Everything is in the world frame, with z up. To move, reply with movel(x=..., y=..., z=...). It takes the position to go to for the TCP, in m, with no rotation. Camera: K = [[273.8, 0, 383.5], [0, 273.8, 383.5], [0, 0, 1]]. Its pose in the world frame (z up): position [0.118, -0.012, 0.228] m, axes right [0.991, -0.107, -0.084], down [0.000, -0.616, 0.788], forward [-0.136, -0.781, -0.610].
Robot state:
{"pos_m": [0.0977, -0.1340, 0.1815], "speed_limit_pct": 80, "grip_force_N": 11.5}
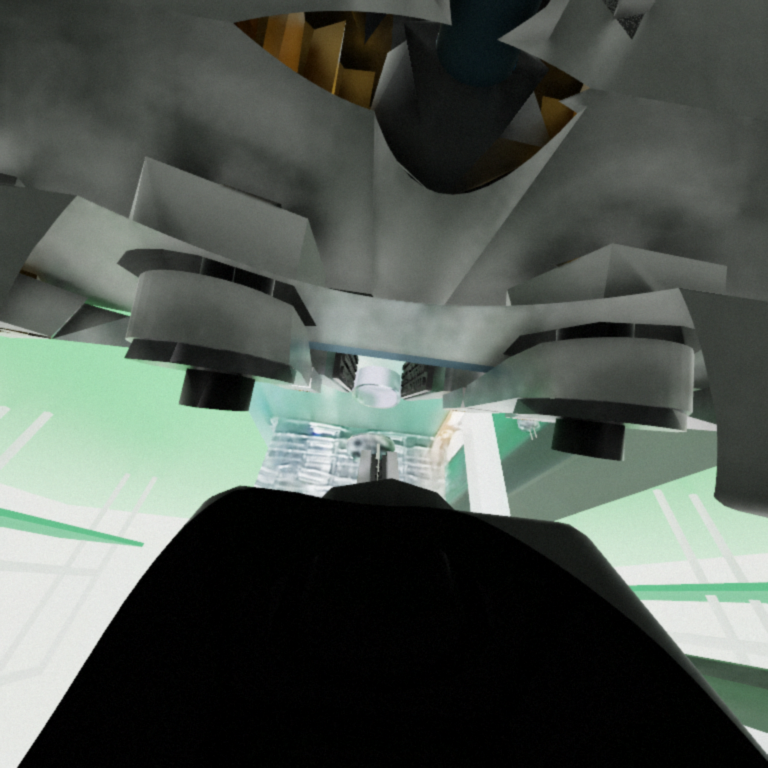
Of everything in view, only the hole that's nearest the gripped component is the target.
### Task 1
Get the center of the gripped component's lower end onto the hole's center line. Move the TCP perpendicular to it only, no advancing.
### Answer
movel(x=0.0979, y=-0.1321, z=0.1815)
